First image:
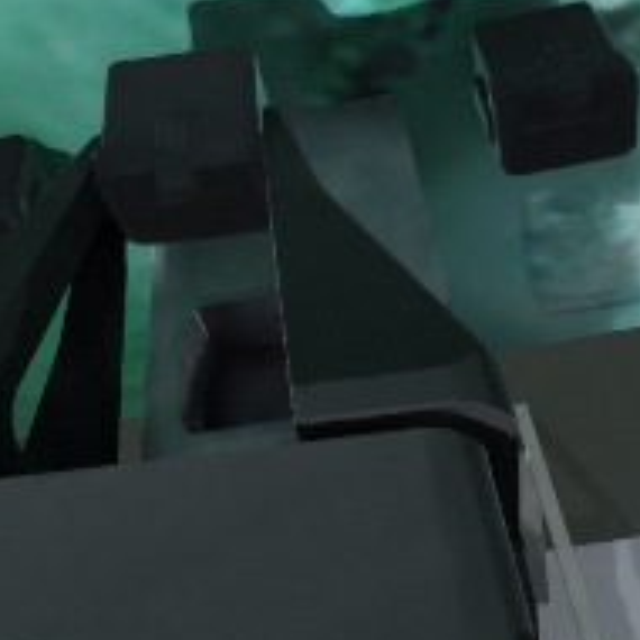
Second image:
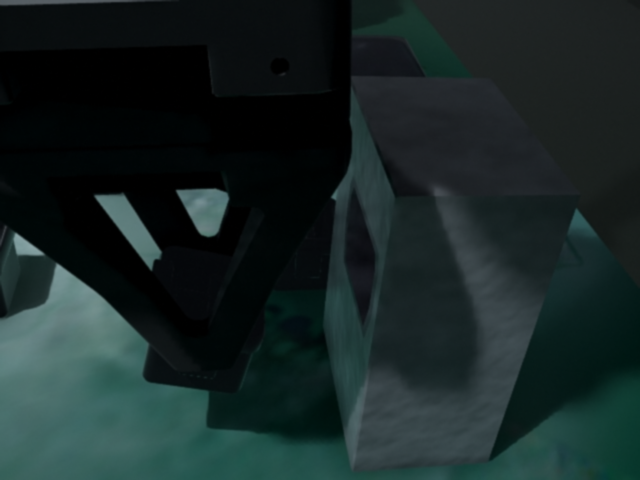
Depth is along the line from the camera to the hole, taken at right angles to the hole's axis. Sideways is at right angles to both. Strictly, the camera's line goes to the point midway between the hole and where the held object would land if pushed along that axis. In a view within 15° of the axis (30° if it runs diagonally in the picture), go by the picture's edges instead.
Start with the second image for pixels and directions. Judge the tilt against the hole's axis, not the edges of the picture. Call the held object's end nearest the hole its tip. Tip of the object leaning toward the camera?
No
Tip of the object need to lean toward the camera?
Yes
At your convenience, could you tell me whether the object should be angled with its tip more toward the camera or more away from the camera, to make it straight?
Toward
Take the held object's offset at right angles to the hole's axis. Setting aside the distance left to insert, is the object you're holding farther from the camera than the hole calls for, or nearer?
Farther
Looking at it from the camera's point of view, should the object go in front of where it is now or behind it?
front
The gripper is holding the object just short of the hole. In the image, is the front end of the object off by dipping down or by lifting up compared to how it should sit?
down
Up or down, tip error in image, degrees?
Down 11.4°
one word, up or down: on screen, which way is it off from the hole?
down
